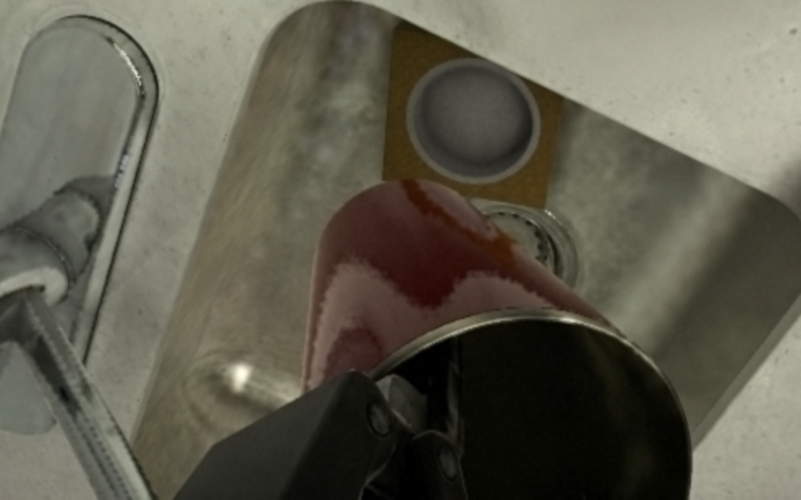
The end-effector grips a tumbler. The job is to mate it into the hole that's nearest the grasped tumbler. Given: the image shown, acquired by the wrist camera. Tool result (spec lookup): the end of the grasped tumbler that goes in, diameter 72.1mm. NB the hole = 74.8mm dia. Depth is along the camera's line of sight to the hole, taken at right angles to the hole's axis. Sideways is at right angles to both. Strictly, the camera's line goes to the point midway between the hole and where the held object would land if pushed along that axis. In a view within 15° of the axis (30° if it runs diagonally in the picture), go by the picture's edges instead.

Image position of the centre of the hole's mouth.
(472, 123)
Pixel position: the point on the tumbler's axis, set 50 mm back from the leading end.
(427, 318)
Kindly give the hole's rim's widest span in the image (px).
121 px
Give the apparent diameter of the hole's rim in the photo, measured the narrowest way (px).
110 px
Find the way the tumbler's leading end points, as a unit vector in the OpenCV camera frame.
[-0.30, -0.16, 0.94]
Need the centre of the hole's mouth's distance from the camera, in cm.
44.3 cm
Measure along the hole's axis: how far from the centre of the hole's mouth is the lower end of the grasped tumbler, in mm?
170.1 mm
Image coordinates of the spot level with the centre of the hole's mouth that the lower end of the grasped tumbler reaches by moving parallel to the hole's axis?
(475, 108)
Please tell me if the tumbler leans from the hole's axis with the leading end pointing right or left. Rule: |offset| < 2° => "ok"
Left
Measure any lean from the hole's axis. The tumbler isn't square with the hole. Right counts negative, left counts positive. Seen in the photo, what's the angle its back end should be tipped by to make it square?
17°
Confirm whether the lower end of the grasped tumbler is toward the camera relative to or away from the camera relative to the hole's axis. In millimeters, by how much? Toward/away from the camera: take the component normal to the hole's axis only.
Toward, 9.8 mm
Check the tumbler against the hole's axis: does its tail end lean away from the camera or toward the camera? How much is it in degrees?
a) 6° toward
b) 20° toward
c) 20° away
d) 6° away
b
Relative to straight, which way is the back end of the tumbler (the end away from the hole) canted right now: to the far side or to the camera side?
Camera side
